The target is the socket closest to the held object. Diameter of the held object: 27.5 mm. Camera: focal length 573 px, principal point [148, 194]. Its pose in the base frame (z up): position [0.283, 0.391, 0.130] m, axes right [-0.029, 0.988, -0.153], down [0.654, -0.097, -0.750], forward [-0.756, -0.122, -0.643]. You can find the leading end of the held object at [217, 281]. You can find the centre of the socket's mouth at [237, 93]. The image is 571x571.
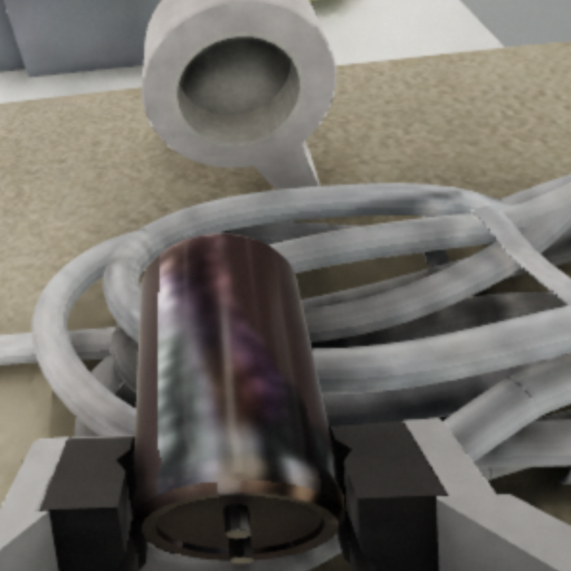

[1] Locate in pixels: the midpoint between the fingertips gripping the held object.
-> [234, 466]
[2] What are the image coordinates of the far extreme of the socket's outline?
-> [242, 142]
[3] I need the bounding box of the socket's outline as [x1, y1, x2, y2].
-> [177, 37, 299, 142]
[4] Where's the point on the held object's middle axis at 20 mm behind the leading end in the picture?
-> [225, 382]
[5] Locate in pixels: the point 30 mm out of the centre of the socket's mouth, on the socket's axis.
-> [250, 166]
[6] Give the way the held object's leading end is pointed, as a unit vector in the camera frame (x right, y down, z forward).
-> [0.02, -0.67, 0.74]
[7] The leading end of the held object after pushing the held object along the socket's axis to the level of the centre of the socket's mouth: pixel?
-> [202, 106]
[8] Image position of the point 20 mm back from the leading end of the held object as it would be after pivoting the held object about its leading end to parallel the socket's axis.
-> [225, 380]
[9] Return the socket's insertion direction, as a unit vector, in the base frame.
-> [-1.00, 0.00, 0.00]
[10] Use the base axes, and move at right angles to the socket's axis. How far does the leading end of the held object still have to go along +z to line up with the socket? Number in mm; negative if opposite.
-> 2.8
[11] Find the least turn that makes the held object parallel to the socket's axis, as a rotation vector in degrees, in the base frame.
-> [0, -1, 0]
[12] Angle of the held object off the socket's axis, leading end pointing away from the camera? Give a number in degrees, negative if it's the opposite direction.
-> -1
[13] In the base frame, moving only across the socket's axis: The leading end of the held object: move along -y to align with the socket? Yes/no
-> no
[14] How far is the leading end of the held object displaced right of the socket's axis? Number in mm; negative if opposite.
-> -9.2
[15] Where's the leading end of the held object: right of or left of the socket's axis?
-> left
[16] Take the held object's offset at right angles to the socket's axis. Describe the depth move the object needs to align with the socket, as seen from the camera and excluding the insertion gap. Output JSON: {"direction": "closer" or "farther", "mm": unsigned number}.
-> {"direction": "closer", "mm": 2.5}
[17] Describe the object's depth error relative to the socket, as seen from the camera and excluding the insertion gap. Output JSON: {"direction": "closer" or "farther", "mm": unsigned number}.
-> {"direction": "farther", "mm": 2.5}
